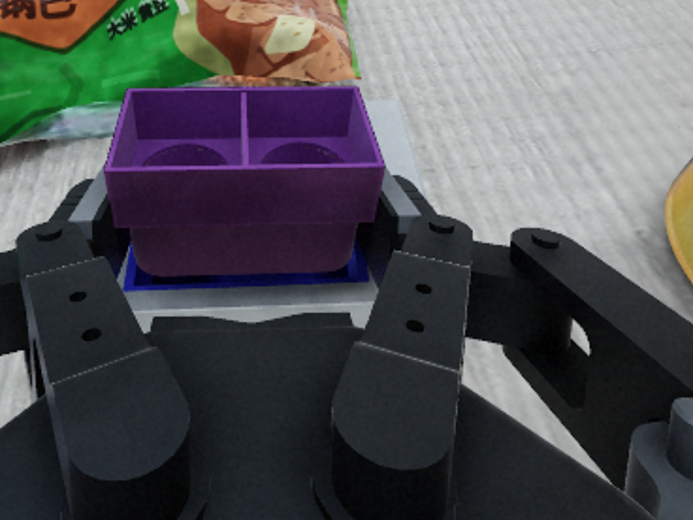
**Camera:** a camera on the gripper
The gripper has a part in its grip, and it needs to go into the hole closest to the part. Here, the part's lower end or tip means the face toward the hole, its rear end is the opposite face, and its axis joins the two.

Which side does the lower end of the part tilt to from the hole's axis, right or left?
left
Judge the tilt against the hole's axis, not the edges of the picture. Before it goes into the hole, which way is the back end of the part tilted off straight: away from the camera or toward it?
The back end is tilted 10° away from the camera.
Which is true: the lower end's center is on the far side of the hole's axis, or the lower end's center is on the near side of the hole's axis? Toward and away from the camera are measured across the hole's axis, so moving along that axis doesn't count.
near side
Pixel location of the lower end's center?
(243, 230)
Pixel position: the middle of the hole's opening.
(245, 228)
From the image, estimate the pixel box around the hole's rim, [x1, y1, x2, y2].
[132, 177, 359, 286]
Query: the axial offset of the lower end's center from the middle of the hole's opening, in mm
10.4 mm
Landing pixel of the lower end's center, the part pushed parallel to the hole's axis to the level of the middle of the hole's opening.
(246, 248)
